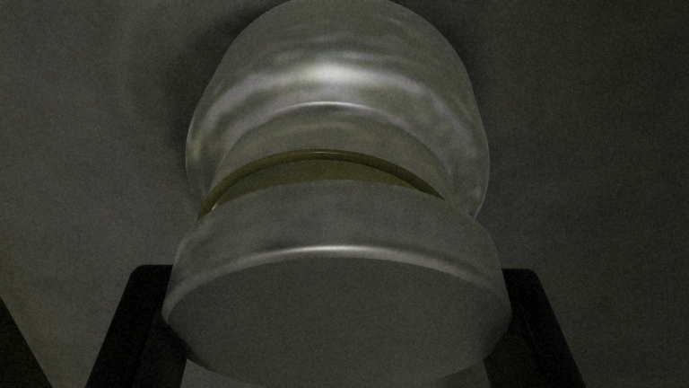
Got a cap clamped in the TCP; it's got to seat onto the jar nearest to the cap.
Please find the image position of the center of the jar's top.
(328, 260)

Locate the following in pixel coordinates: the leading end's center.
(337, 281)

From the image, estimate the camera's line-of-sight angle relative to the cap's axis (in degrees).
61°

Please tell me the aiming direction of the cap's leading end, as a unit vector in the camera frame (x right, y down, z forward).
[-0.01, -0.77, 0.63]

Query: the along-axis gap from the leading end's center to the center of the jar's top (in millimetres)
7.9 mm

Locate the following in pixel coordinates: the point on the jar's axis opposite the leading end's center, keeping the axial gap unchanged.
(325, 289)

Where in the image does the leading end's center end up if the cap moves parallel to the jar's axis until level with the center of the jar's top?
(339, 252)

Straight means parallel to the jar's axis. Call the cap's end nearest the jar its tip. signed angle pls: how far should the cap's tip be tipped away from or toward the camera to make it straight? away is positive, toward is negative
+10°

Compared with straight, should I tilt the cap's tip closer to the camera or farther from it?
Farther from the camera.

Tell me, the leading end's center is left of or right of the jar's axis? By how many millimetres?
Right, 2.4 mm

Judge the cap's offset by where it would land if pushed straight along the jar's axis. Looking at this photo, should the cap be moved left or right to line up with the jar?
It should be moved left.

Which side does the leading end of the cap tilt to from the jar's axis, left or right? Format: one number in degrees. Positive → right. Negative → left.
-4

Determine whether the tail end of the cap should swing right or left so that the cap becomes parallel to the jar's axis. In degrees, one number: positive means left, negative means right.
+4

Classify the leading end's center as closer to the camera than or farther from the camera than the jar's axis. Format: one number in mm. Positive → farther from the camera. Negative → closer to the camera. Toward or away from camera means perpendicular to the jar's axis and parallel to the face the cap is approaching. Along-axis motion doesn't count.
-3.1

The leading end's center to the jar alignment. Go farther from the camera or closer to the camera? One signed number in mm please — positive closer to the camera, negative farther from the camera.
-3.1

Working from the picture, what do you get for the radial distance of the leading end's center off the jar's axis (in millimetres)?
3.9 mm
